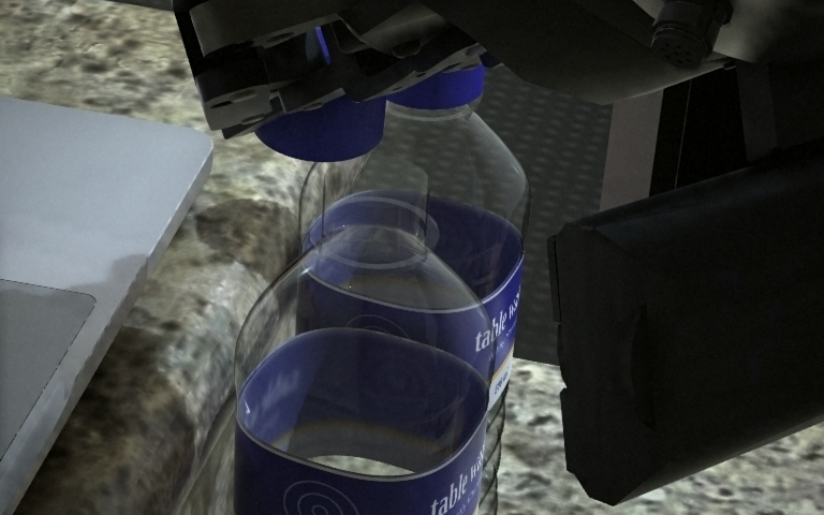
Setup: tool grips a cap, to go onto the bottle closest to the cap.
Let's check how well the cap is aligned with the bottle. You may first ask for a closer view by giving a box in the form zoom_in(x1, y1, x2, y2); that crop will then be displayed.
zoom_in(150, 10, 500, 360)
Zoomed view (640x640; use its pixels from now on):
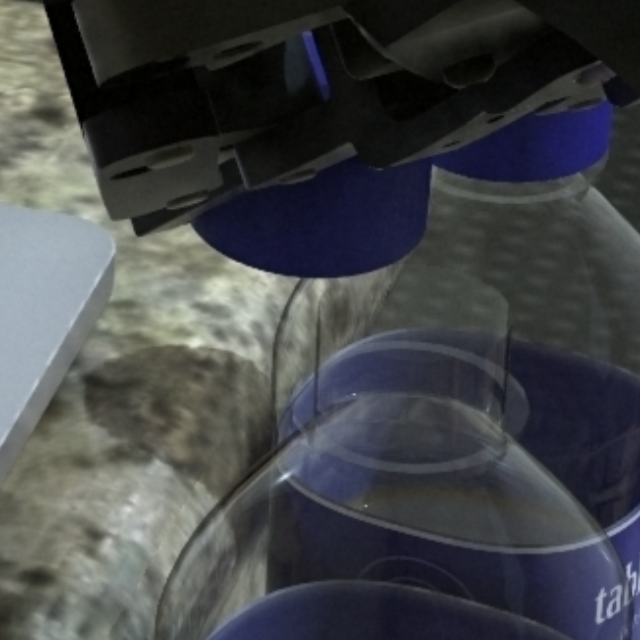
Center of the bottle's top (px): [415, 311]
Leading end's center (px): [306, 213]
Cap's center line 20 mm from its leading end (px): [317, 81]
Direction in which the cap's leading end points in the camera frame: [-0.10, 0.80, 0.58]
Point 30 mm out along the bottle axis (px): [428, 106]
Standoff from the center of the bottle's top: 11.2 mm
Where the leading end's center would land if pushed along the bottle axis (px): [302, 288]
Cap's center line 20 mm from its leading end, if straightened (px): [312, 75]

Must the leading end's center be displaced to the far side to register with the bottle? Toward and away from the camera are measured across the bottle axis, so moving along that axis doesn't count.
No

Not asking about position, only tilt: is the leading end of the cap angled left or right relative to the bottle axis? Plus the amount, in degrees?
Left, 2°

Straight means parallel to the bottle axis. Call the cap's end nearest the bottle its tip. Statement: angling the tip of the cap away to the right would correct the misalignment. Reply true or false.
true

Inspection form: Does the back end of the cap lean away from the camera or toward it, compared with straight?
The back end leans 4° toward the camera.
